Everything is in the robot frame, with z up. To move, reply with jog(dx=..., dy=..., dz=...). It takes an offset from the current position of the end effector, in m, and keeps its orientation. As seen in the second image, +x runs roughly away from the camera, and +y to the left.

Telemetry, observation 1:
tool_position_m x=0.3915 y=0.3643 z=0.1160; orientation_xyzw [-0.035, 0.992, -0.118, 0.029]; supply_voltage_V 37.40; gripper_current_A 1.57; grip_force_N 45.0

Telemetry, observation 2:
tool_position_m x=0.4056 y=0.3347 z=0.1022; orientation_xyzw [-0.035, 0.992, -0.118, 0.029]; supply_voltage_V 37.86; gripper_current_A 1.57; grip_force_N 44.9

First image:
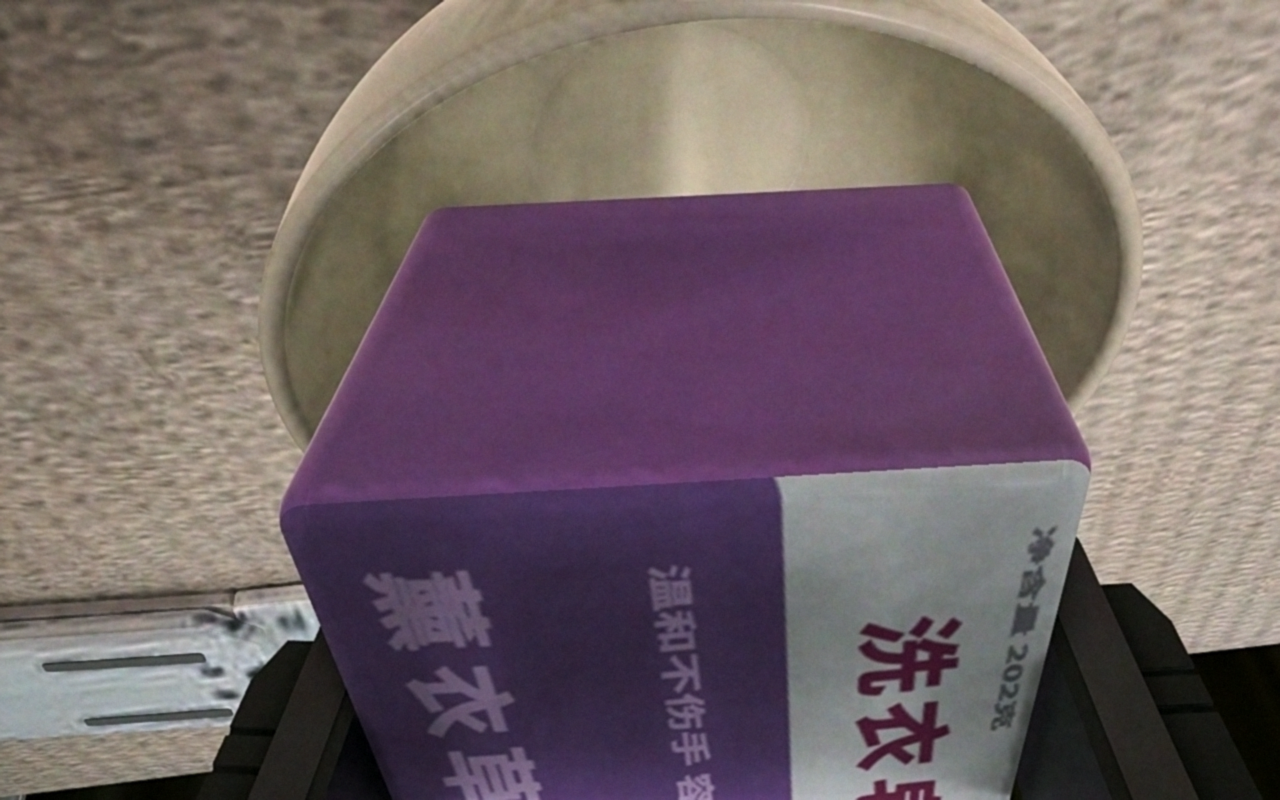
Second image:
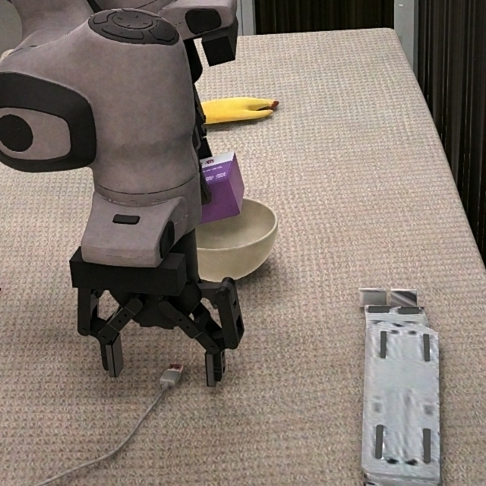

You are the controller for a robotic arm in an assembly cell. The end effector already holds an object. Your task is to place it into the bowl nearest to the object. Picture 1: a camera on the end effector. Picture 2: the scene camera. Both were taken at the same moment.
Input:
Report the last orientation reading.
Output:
[-0.035, 0.992, -0.118, 0.029]
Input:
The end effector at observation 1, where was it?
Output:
x=0.3915 y=0.3643 z=0.1160
